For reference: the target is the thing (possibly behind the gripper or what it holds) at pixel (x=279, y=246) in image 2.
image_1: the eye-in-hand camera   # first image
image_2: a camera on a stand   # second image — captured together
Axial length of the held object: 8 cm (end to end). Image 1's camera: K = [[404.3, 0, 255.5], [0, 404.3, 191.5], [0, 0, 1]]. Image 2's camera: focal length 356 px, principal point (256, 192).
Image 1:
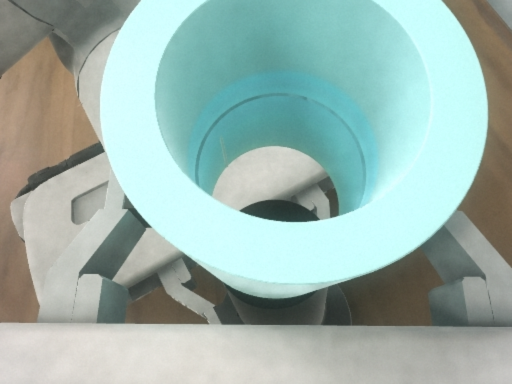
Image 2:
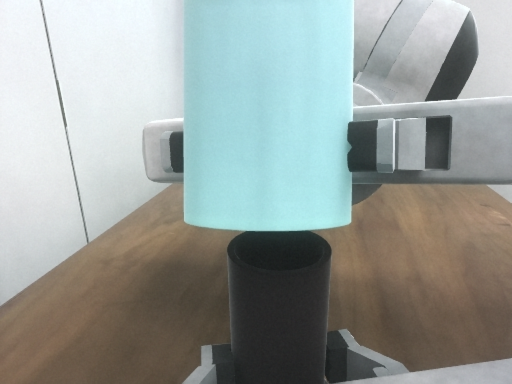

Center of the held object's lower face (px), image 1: (274, 205)
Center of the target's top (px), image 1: (272, 249)
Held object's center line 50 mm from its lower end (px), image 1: (282, 153)
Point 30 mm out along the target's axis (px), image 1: (267, 210)
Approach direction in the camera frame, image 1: [0.09, 0.52, 0.85]
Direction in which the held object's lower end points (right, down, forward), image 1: [0.01, 0.28, 0.96]
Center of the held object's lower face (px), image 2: (266, 219)
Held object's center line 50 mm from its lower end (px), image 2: (267, 89)
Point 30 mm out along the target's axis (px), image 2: (278, 178)
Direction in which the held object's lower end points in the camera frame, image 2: [0.00, 1.00, 0.04]
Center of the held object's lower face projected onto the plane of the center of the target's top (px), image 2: (267, 256)
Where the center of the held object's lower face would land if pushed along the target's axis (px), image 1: (276, 226)
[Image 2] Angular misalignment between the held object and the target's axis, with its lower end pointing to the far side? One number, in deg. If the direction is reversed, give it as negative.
-16
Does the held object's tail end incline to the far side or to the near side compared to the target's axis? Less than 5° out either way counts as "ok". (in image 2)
Far side
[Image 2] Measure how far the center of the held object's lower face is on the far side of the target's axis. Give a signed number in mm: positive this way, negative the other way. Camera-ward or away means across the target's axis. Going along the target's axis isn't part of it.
-9
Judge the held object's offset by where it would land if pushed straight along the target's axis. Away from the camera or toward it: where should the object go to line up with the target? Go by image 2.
Away from it
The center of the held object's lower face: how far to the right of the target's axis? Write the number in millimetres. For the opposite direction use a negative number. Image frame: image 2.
-5
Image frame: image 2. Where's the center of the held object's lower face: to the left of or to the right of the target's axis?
Left
